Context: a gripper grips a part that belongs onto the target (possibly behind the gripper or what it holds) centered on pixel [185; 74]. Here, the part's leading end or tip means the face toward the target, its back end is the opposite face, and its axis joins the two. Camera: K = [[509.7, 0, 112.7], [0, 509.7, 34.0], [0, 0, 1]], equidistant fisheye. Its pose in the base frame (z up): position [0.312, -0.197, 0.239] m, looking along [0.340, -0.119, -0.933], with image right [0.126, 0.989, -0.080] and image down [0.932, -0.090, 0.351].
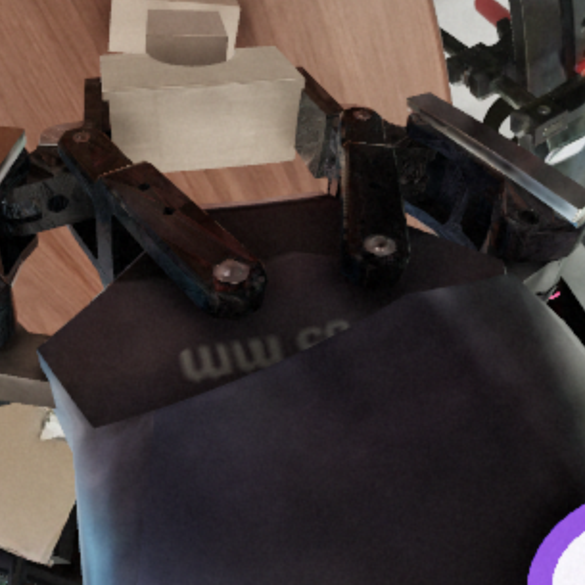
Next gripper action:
Swing the part's back end 7° left, pivoting on its leading end. Move the part 0.9 mm left and 3.0 mm closer to the camera. Then slide it straight on.
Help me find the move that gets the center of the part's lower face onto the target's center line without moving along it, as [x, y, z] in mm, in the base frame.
[-3.0, -1.0, 0.0]
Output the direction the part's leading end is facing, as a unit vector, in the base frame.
[0.02, -0.13, -0.99]
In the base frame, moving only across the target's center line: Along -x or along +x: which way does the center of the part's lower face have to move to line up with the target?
-x
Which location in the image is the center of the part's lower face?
[189, 89]
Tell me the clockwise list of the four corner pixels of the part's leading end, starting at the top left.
[100, 54], [275, 45], [268, 119], [103, 130]
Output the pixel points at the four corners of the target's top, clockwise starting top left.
[144, 33], [229, 35], [222, 112], [143, 110]
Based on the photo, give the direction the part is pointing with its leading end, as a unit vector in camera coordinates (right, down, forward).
[-0.04, -0.31, 0.95]
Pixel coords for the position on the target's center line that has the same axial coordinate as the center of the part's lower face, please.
[186, 81]
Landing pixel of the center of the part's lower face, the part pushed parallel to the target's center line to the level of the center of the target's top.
[188, 81]
